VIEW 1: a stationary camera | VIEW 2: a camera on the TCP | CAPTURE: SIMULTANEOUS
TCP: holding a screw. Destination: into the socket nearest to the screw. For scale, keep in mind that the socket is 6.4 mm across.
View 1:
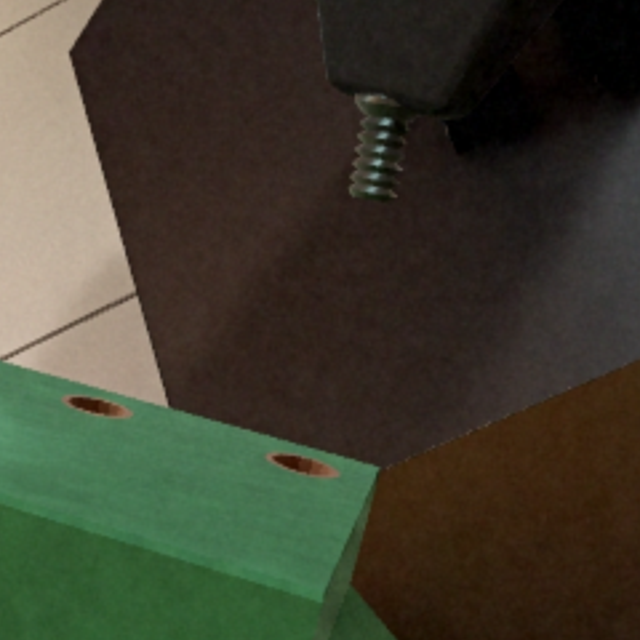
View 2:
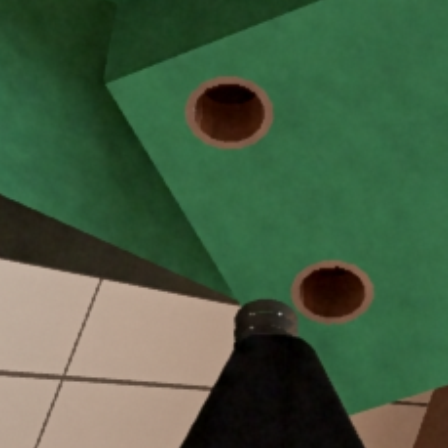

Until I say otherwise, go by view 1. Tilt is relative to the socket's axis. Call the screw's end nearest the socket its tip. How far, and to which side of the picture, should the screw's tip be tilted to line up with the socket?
3° to the left
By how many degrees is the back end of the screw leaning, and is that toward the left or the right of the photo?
3°, toward the left.
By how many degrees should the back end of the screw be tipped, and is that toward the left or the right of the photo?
3°, toward the right.
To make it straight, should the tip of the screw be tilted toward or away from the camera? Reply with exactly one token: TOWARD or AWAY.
AWAY
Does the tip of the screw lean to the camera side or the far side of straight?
It leans to the camera side, by 2°.
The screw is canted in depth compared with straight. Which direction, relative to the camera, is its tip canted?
Toward the camera
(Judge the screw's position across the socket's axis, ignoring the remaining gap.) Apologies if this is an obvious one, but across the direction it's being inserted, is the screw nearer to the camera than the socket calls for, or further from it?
nearer
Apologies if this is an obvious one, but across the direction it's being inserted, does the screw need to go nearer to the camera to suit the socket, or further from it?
further
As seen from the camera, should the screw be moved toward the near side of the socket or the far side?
far
